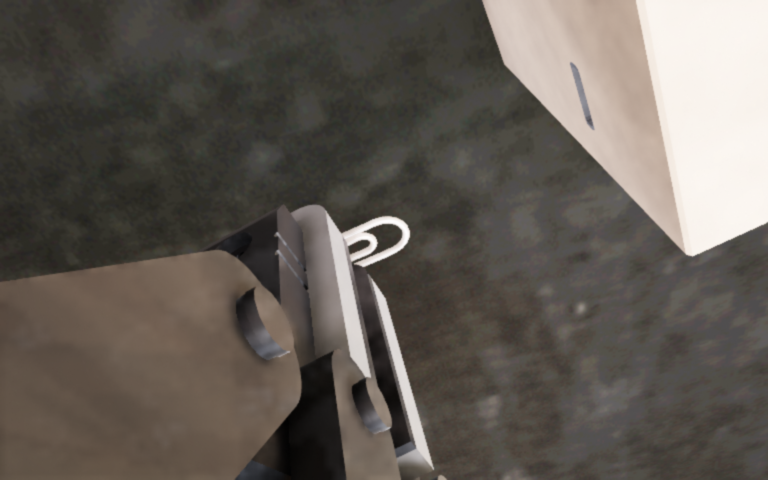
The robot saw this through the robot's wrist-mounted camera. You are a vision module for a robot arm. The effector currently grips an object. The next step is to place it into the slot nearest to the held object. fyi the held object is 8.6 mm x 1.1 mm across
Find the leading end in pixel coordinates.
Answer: (407, 226)
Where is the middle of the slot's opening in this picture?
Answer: (582, 97)
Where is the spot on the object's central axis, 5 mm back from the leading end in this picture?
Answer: (378, 239)
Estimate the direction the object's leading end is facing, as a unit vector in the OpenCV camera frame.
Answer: [0.90, -0.40, -0.16]
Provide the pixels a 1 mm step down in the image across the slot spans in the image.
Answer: 6.7
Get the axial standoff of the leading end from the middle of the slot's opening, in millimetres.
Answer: 32 mm
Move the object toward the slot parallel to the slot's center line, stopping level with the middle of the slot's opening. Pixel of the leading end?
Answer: (600, 133)
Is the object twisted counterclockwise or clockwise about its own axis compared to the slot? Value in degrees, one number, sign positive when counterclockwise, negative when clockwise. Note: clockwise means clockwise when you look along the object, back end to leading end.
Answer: -9
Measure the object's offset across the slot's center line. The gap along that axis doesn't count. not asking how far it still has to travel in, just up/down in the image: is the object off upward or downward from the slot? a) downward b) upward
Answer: a
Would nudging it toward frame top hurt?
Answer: No
